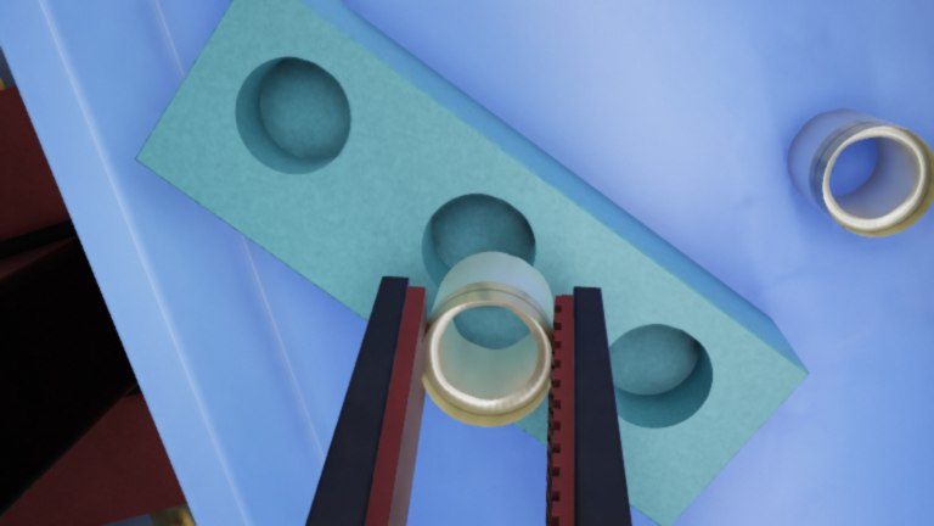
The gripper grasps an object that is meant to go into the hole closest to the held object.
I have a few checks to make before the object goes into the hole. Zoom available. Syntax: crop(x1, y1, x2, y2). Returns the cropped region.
crop(340, 160, 650, 470)
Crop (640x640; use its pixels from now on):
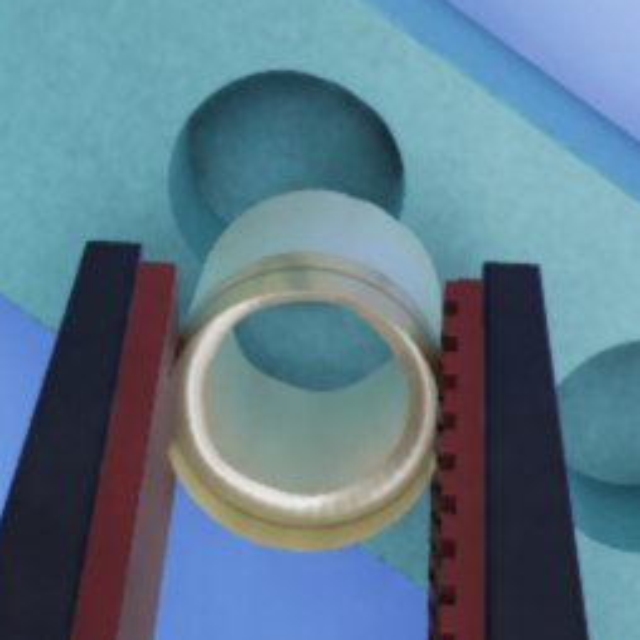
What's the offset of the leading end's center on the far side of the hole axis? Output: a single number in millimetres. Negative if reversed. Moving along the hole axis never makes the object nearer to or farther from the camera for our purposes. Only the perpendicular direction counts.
7.8
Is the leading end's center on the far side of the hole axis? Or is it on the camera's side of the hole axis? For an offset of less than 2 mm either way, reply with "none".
Far side
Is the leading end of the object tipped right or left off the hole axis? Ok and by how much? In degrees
0 deg
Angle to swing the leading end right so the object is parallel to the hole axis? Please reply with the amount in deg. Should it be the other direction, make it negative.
0
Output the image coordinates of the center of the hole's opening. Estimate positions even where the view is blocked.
(285, 185)
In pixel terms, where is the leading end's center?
(319, 304)
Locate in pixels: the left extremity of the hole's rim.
(169, 162)
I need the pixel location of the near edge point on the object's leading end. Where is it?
(342, 190)
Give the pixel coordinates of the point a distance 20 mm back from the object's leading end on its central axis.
(308, 379)
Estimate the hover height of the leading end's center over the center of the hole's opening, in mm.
11.4
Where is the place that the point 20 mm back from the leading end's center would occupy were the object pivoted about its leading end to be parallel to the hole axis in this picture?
(307, 376)
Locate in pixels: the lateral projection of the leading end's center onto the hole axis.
(278, 216)
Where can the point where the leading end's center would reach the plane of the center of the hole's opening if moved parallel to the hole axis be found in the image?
(324, 269)
